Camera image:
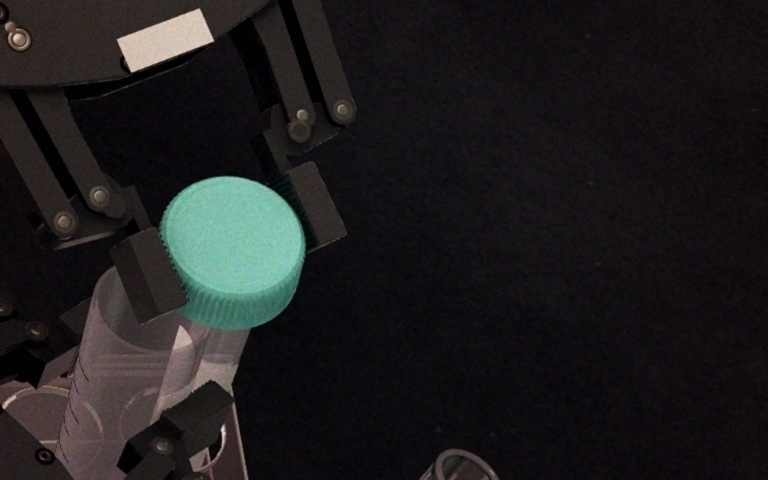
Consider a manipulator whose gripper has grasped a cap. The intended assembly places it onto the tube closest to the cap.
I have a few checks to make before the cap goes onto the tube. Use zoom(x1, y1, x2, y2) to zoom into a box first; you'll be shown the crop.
zoom(0, 50, 430, 480)
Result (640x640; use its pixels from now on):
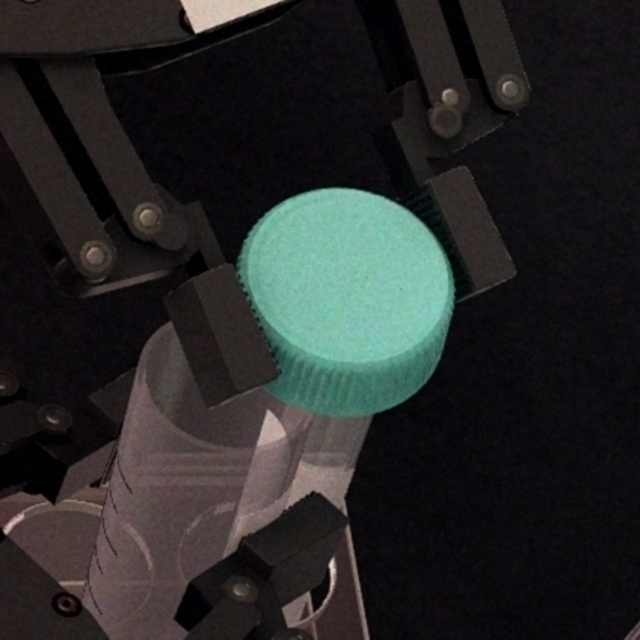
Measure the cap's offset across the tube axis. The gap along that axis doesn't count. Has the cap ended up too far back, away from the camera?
Yes
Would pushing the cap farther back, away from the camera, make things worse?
Yes
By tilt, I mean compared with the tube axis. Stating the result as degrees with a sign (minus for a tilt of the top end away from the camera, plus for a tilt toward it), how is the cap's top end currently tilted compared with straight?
+9°
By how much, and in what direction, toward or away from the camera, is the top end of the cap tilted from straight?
9° toward the camera
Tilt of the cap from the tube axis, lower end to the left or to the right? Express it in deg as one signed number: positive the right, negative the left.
1
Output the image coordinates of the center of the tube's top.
[229, 380]
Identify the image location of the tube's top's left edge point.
[140, 354]
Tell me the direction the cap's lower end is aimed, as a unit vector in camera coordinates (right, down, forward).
[-0.20, 0.52, 0.83]
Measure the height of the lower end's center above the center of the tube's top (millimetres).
6.0 mm
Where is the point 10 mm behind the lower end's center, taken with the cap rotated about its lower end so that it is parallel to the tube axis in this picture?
[347, 280]
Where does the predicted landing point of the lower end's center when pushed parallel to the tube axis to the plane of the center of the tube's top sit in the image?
[327, 345]
